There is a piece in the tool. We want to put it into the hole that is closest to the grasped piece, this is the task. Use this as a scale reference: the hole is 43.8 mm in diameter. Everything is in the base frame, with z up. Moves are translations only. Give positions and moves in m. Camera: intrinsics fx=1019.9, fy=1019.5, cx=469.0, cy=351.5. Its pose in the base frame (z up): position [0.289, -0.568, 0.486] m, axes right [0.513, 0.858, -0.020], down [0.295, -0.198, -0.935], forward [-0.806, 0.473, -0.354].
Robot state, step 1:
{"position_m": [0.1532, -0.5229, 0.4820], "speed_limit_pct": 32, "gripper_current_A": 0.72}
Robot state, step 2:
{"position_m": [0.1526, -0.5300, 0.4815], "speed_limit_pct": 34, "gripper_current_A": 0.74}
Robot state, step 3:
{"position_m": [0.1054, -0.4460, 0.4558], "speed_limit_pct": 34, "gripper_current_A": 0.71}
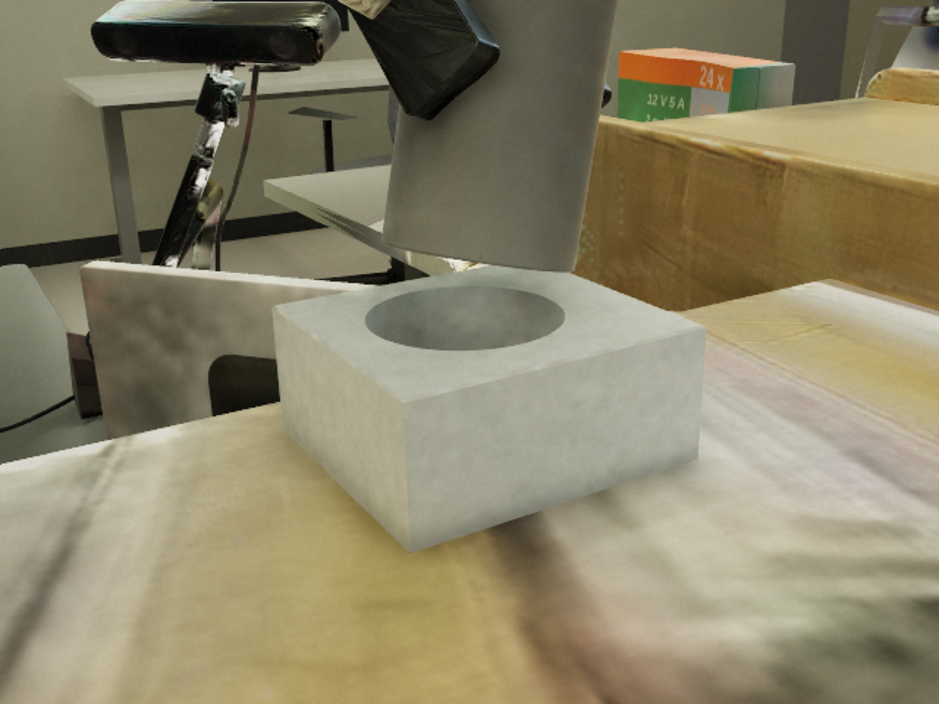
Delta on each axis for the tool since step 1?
[-0.0478, 0.0769, -0.0262]

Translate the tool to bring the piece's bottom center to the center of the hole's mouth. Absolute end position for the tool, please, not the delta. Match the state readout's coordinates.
[0.1091, -0.4517, 0.4444]
